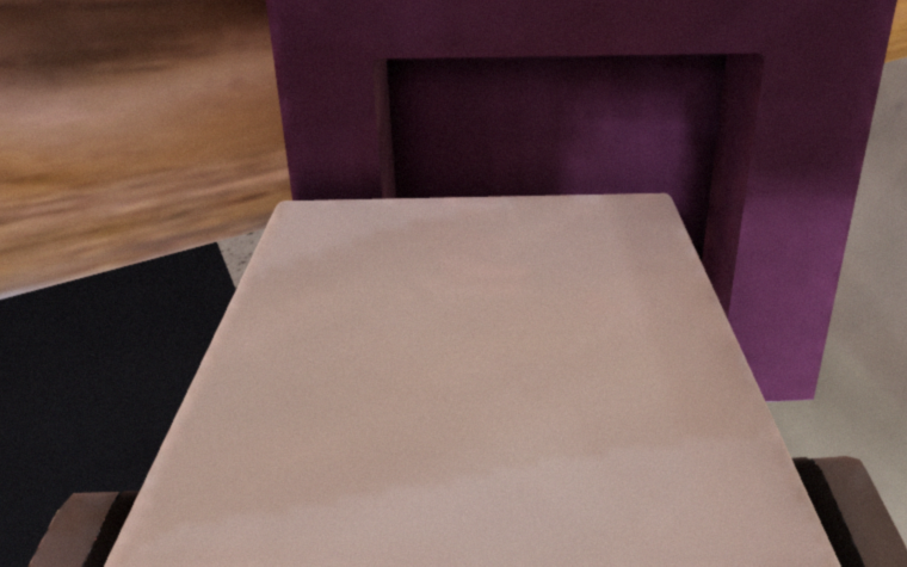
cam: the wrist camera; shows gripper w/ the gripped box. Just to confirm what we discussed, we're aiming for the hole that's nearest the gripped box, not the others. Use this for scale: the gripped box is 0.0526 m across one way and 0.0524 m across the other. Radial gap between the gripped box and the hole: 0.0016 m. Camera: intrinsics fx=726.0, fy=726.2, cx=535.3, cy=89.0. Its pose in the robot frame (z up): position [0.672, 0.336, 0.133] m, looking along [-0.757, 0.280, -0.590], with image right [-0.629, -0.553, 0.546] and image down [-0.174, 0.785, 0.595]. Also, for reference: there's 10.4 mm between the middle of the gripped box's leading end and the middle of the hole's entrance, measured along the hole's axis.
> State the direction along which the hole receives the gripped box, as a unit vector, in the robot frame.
[-0.58, 0.00, -0.81]
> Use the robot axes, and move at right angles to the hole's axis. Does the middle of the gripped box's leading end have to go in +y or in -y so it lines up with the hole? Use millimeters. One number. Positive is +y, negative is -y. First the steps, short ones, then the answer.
Move right ≈ 14.9 mm, along [-0.64, -0.62, 0.46]
Move away from the camera ≈ -12.6 mm, along [-0.50, 0.79, 0.36]
y: 14.9 × -0.62 + -12.6 × 0.79 = -19.2 mm
=> -19.2
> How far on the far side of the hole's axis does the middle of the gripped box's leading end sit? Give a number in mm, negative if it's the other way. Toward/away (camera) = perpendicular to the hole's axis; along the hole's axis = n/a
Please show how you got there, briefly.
Leading end at (479, 347), hole at (566, 225)
Gap along the axis ≈ 10.4 mm
Pushed straight in, it lands at (479, 301)
Its miss has a component of 66.1 px away from the camera
Scale that way ≈ 5.26 px/mm
Offset = 66.1 / 5.26 = 12.6 mm
=> 12.6
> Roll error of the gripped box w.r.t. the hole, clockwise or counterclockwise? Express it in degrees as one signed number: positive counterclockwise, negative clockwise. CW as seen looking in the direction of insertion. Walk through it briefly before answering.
Across its leading end, its midline runs from (298, 354) to (655, 341)
Matched to the hole, that would run from (298, 355) to (655, 340)
So it's rolled about 0°
=> 0
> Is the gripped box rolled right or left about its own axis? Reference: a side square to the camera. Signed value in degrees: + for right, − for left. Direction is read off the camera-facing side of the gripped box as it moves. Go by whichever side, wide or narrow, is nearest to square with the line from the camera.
-1
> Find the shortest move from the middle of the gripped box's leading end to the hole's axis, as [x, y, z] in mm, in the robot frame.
[-3.2, -19.0, 2.3]
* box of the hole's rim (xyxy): [371, 53, 765, 373]
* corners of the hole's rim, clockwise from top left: (371, 58), (765, 53), (722, 358), (396, 373)
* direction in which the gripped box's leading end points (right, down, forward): [-0.07, -0.39, 0.92]
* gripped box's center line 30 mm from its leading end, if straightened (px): (481, 542)
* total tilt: 1°
